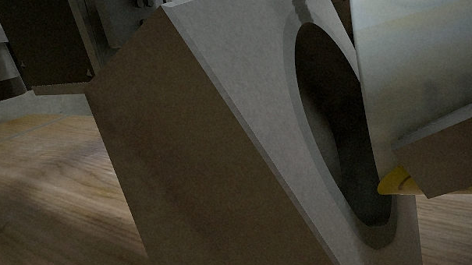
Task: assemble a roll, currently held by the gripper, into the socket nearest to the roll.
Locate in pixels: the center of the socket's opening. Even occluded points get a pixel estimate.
[350, 119]
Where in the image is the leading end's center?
[366, 87]
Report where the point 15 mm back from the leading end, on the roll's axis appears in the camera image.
[425, 76]
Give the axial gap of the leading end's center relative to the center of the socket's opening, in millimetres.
7.2 mm
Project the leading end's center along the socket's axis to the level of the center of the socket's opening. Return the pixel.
[343, 96]
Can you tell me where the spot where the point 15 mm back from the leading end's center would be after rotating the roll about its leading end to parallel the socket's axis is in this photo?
[422, 65]
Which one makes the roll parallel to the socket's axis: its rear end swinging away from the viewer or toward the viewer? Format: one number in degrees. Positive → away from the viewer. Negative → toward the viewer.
-9
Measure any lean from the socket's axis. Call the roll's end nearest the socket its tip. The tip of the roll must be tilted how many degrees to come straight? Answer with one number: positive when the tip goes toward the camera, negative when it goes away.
-9°
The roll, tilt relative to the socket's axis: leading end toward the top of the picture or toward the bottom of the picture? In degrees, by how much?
up, 12°
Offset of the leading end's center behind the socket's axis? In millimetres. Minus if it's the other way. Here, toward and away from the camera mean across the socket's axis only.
1.6
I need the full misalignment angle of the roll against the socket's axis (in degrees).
15°
